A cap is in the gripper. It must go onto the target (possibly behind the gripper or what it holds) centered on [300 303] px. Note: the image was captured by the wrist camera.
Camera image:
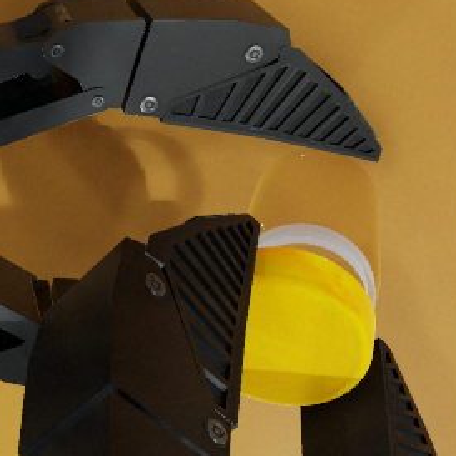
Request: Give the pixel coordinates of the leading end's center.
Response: [286, 313]
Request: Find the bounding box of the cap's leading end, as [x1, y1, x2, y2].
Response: [199, 243, 376, 374]
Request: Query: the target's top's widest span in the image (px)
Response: 150
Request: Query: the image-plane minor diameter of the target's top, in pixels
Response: 128
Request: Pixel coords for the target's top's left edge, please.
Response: [226, 290]
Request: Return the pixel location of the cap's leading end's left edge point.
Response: [198, 296]
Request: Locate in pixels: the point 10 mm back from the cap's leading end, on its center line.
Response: [279, 343]
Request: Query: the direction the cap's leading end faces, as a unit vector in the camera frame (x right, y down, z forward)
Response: [0.16, -0.72, 0.68]
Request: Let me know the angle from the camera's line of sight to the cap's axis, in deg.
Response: 45
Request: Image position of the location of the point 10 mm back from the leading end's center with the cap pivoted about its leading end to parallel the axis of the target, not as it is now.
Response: [282, 335]
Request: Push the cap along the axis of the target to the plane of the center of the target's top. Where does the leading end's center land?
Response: [289, 295]
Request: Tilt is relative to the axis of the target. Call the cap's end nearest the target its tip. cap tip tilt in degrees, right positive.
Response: 2
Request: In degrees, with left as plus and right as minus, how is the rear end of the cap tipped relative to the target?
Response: +2°
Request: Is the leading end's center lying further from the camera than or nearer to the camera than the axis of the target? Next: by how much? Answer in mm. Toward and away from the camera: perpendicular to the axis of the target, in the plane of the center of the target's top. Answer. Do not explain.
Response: 1.7 mm nearer
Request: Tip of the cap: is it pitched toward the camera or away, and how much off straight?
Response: Toward, 14°
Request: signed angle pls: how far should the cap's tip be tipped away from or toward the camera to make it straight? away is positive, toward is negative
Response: +14°
